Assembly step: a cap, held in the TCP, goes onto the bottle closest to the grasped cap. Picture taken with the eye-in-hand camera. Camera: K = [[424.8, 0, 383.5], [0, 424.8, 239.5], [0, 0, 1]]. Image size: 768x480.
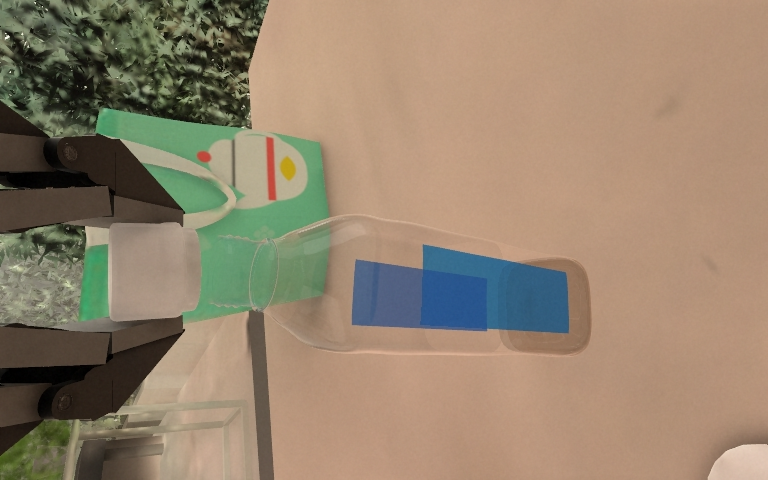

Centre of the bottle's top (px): (220, 269)
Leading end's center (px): (192, 269)
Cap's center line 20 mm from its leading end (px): (126, 271)
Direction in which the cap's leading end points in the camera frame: [0.82, 0.00, 0.57]
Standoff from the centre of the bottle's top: 9.9 mm
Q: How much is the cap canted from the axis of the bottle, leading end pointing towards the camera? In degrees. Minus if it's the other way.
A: 0
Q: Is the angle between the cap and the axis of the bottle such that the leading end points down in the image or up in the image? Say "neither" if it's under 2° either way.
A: Up
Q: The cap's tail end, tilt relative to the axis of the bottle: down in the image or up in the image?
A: Down
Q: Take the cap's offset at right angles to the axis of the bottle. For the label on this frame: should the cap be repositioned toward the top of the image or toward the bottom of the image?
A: Top
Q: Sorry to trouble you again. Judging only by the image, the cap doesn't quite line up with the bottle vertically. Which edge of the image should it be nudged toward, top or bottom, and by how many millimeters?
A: Top, 0.8 mm
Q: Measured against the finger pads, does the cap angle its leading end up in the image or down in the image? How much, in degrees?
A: Up, 1°
